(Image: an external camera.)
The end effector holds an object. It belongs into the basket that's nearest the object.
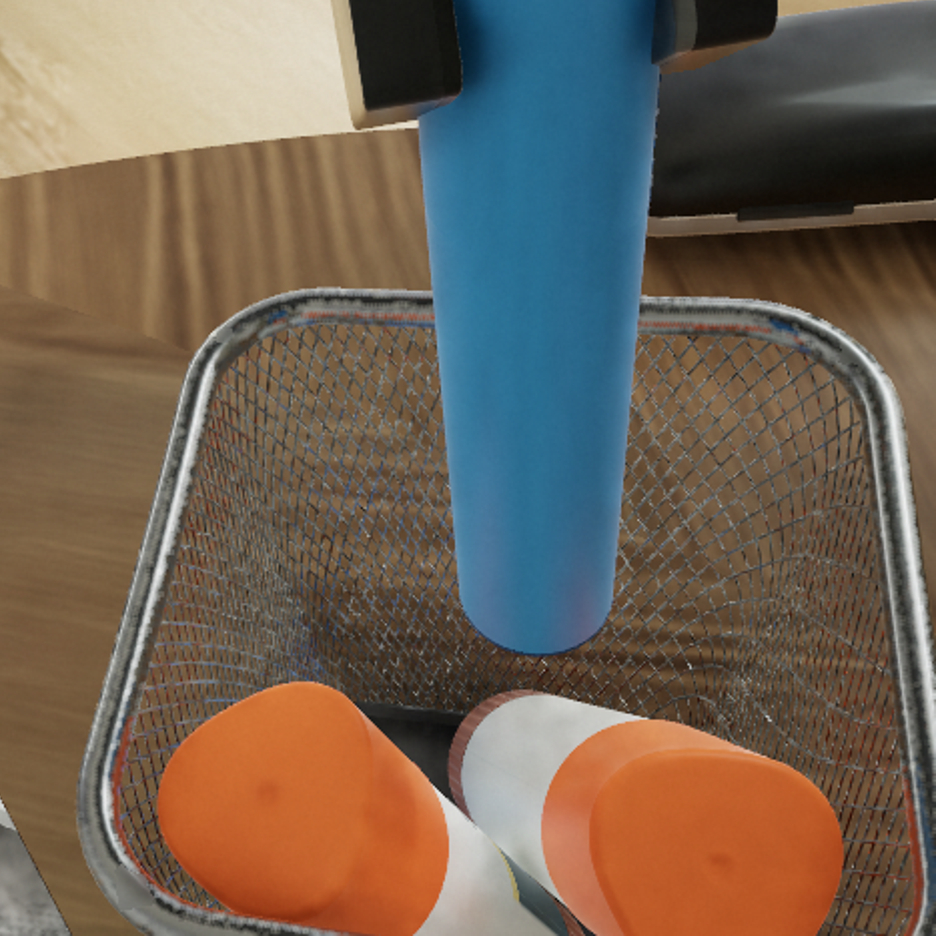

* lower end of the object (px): x=534, y=590
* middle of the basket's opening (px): x=503, y=582
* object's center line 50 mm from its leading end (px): x=534, y=292
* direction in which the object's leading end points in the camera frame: [0.19, 0.65, 0.73]
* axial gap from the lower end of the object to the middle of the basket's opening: 12.1 mm
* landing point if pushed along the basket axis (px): x=532, y=641
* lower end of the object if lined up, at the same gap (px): x=504, y=530
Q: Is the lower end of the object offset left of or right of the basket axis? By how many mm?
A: right, 3.6 mm
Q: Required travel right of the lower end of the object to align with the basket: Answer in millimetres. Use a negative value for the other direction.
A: -3.6
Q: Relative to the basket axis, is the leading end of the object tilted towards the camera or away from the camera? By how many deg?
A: towards, 1°
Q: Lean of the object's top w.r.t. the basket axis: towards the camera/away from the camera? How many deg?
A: away, 1°
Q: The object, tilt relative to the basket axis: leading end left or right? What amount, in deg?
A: right, 1°
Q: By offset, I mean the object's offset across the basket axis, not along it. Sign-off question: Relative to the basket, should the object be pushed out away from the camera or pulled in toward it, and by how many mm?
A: Out away from the camera, 8.0 mm
